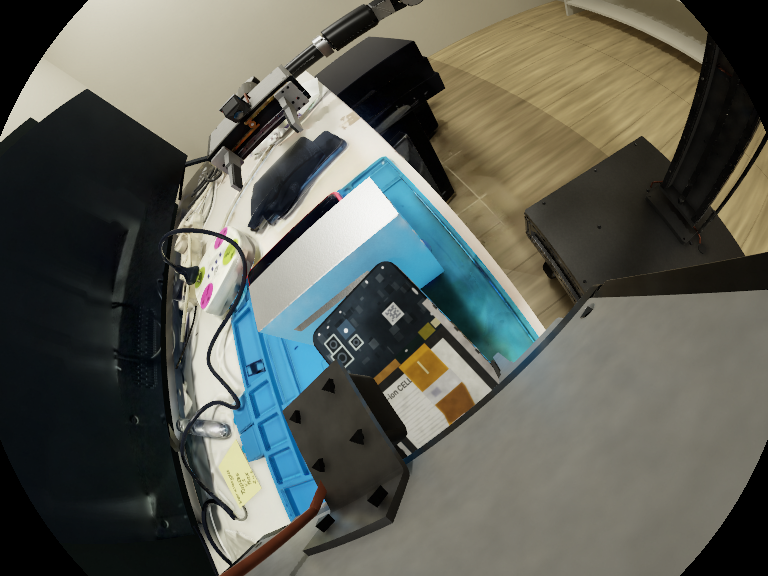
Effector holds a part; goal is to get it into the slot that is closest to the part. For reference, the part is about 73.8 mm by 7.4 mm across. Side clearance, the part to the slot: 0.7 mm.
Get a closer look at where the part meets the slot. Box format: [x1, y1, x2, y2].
[230, 140, 580, 490]
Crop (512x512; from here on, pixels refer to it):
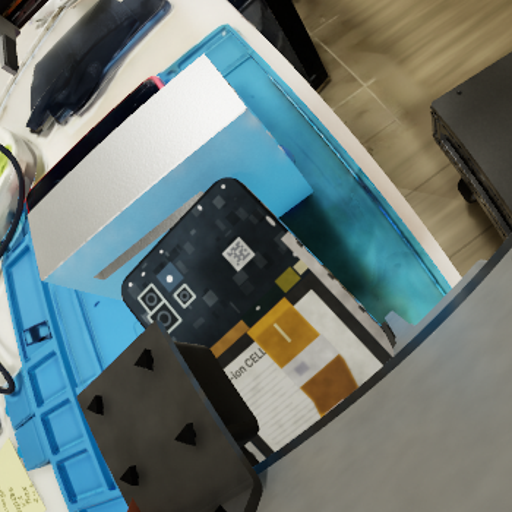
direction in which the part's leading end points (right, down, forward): [-0.65, -0.69, 0.31]
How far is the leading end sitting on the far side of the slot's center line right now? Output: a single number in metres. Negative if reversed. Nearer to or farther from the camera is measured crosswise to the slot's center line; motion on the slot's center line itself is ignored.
-0.0251
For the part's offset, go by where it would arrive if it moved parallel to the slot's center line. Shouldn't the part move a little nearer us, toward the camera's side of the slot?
No
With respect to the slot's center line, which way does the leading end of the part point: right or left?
left
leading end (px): [170, 232]
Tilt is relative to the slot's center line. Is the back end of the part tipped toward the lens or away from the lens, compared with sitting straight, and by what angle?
Away from the lens, 9.7°
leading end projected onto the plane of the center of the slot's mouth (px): [156, 202]
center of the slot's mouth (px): [148, 239]
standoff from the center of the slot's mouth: 0.0176 m
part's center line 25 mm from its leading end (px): [207, 275]
